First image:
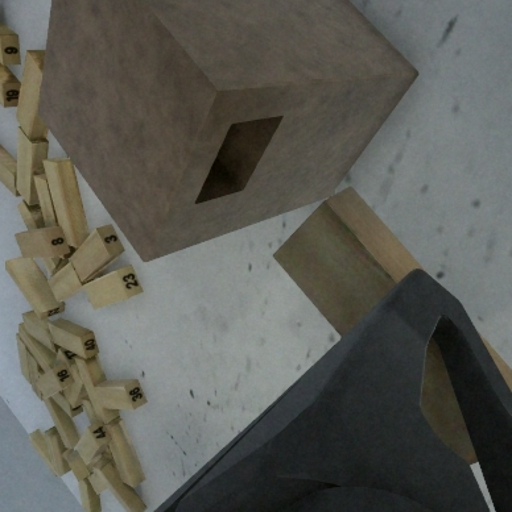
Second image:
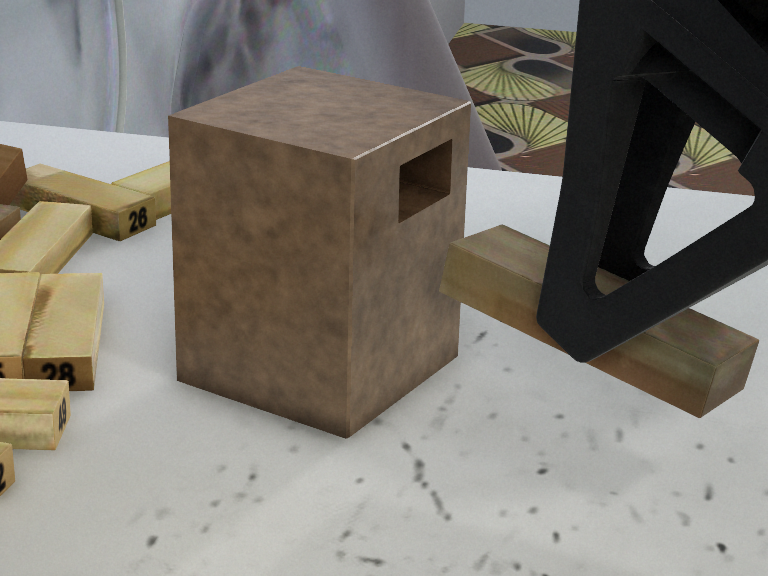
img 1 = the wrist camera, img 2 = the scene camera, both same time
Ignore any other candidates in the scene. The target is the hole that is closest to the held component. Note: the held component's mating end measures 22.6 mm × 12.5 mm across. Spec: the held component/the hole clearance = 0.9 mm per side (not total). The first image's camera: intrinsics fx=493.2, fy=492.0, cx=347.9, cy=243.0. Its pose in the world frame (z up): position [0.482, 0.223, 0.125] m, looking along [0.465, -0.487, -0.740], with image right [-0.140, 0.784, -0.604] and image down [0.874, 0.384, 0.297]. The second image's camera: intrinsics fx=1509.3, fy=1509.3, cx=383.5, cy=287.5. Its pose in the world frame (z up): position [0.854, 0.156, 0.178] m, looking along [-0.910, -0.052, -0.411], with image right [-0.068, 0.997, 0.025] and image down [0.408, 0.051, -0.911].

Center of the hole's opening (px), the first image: (238, 161)
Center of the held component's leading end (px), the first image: (310, 220)
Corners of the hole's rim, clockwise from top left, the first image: (231, 123), (284, 115), (243, 190), (193, 204)
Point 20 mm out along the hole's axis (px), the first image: (293, 229)
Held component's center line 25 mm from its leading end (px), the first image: (379, 300)
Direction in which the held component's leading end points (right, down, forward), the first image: [-0.65, -0.76, 0.05]
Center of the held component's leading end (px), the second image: (470, 256)
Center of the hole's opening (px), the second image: (425, 180)
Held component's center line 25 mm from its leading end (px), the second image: (561, 299)
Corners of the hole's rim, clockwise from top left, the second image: (399, 165), (452, 138), (450, 194), (397, 224)
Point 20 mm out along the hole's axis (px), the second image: (501, 198)
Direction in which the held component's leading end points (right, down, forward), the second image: [-0.78, -0.39, 0.49]
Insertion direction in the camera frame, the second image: [-0.85, -0.24, 0.48]
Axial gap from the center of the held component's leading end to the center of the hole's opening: 16 mm
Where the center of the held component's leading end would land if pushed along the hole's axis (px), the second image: (409, 240)
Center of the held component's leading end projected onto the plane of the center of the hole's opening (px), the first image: (269, 170)
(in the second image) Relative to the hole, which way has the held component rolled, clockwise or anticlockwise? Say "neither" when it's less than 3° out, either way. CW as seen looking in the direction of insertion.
Clockwise
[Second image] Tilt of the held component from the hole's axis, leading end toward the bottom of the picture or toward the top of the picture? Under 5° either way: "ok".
Up
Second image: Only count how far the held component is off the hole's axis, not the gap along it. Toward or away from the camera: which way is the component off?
Toward the camera
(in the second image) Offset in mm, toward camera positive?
1 mm
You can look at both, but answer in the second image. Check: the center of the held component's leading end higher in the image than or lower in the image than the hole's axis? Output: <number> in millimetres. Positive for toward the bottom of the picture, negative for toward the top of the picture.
15
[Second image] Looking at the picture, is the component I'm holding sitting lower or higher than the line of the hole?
lower
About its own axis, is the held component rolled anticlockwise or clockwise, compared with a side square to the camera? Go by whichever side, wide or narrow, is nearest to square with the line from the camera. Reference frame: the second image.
Anticlockwise
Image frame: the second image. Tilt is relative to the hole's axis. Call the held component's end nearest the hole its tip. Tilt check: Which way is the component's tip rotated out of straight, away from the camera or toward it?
The tip is rotated 2° away from the camera.
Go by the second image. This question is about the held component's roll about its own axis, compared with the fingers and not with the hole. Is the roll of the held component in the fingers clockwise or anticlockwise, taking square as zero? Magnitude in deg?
6° anticlockwise
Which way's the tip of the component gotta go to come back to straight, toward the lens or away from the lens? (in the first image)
Away
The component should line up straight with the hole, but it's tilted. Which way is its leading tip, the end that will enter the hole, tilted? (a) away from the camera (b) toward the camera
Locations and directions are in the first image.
b
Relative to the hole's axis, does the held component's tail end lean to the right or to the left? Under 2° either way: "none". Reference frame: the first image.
none
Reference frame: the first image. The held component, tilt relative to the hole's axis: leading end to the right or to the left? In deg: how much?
1° left
